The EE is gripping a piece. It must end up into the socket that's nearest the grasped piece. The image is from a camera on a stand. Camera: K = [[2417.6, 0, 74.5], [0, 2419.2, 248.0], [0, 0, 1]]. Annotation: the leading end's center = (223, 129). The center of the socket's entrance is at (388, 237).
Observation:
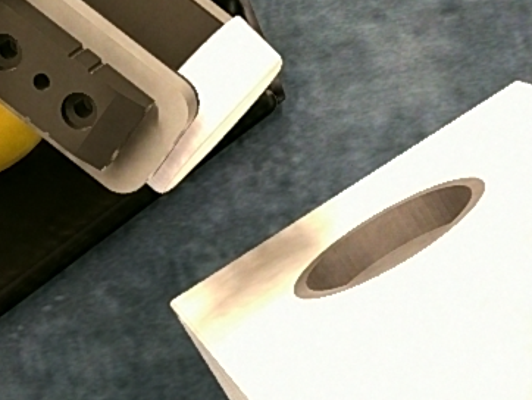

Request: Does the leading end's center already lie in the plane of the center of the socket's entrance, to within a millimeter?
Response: No
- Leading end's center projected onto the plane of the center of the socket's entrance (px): (311, 272)
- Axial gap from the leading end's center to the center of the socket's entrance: 30 mm
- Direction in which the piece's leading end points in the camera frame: [0.73, 0.68, -0.06]
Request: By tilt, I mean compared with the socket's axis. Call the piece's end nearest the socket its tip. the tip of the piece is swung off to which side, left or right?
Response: right
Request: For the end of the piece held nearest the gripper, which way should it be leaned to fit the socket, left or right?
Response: right
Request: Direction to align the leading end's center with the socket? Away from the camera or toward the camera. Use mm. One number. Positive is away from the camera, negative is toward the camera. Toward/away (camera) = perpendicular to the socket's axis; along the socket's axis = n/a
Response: -7
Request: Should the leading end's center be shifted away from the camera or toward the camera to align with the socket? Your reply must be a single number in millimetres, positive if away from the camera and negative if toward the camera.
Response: -7
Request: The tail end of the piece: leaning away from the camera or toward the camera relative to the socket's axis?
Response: Away
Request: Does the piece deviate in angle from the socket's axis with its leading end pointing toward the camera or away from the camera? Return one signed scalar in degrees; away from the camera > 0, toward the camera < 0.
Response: -13
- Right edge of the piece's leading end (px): (285, 61)
